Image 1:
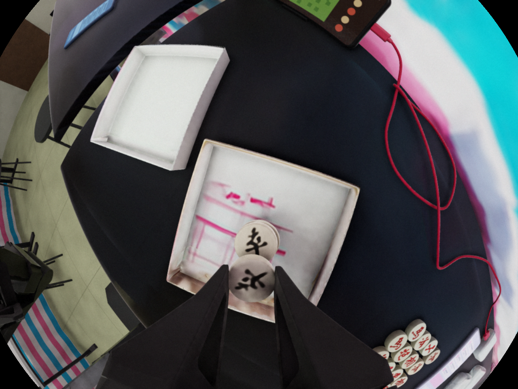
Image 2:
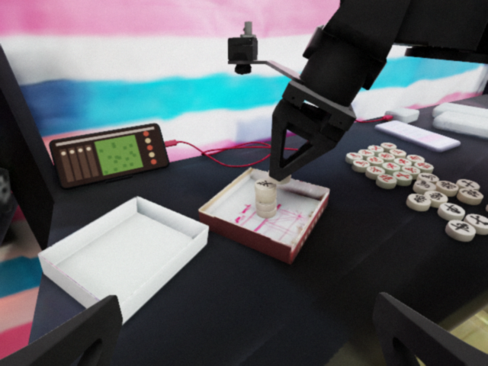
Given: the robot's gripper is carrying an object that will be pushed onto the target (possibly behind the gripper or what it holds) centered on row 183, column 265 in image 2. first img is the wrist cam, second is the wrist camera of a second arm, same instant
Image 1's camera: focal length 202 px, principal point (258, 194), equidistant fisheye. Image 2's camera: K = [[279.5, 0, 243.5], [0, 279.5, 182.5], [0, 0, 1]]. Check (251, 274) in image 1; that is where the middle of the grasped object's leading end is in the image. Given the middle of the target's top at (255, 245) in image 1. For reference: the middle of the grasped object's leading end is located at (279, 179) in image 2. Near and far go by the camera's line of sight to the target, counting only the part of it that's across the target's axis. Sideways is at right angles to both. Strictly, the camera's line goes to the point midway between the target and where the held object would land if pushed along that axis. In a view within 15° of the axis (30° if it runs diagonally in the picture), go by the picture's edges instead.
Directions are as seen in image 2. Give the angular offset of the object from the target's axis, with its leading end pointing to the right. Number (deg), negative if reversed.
-1.5
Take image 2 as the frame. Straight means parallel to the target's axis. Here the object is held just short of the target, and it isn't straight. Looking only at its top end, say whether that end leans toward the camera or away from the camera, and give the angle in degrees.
Away from the camera, 6.1°
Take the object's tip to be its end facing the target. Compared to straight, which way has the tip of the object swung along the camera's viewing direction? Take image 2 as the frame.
Toward the camera
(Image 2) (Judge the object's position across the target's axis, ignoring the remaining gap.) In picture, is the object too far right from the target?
Yes
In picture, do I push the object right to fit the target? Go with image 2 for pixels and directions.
No
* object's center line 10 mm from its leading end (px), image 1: (251, 281)
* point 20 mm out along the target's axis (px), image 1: (250, 254)
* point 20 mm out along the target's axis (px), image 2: (265, 169)
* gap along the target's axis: 7.9 mm
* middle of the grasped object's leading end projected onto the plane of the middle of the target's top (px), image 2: (278, 185)
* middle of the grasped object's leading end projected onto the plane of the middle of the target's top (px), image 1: (253, 270)
